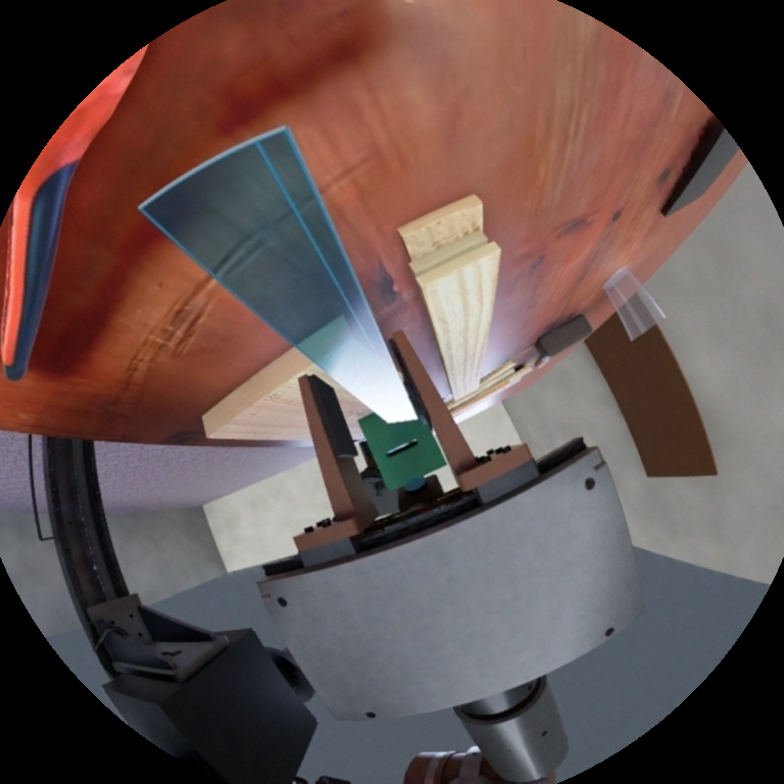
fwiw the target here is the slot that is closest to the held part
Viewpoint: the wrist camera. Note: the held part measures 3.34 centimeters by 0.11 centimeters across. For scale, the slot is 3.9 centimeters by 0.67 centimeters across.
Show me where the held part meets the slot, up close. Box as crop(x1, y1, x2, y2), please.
crop(330, 350, 460, 480)
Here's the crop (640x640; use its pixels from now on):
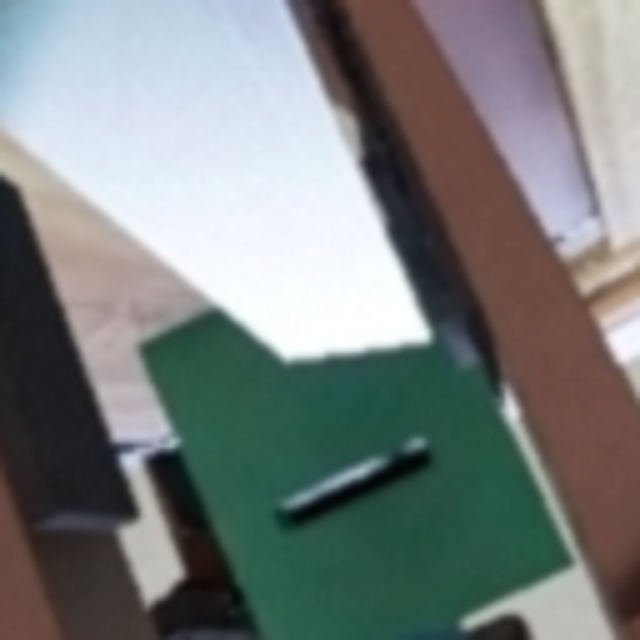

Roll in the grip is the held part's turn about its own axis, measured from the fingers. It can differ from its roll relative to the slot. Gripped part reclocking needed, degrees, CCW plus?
+16.0°

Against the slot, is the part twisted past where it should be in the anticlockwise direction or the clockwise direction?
clockwise

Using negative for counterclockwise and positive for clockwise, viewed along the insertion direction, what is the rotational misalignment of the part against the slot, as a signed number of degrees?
+17.6°
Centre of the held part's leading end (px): (357, 347)
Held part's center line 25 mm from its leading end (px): (345, 332)
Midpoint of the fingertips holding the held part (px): (133, 76)
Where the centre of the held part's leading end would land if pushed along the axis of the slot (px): (359, 348)

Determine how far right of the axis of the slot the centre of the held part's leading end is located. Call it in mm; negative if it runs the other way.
1.7

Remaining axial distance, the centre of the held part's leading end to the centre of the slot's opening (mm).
Can't tell exactly from nearly end-on: probably 0 to 16 mm. A side view would settle it.
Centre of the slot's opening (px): (352, 486)

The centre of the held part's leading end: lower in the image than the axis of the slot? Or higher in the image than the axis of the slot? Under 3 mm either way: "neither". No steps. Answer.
Higher
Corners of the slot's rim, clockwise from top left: (271, 508), (422, 437), (434, 463), (282, 534)
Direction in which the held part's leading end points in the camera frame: [0.14, 0.22, 0.96]
